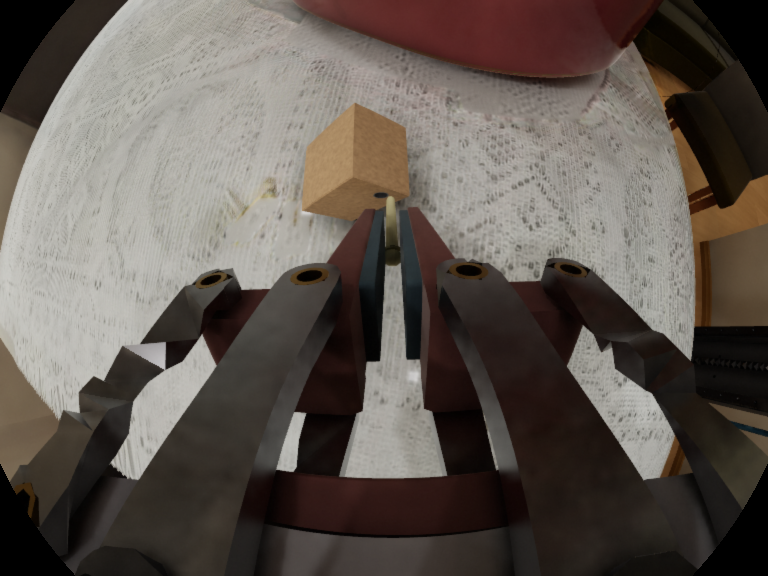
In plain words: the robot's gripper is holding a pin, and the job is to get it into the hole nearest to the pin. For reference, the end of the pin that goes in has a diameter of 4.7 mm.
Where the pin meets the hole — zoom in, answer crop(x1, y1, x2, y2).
crop(320, 160, 430, 270)
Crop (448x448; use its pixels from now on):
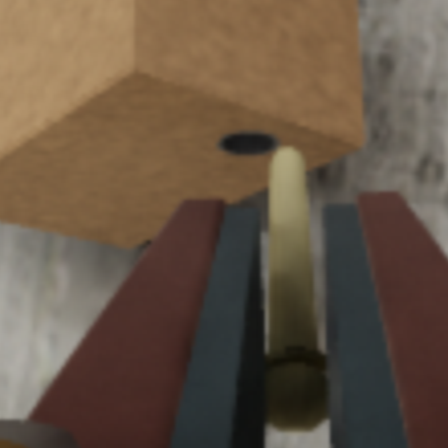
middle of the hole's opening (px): [248, 143]
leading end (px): [287, 153]
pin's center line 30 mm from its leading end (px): [295, 430]
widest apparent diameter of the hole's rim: 54 px
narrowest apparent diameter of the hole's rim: 21 px
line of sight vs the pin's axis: 58.9°
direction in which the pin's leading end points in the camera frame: [-0.02, -0.97, 0.23]
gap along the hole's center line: 3.8 mm
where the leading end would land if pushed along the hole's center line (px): [286, 120]
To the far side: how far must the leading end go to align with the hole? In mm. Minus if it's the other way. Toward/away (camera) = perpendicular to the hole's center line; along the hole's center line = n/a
6.1
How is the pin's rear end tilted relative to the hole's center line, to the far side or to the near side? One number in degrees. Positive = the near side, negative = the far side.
8.0
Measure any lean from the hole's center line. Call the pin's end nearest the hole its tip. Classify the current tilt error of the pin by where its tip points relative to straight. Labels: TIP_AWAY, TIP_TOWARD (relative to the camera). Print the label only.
TIP_AWAY
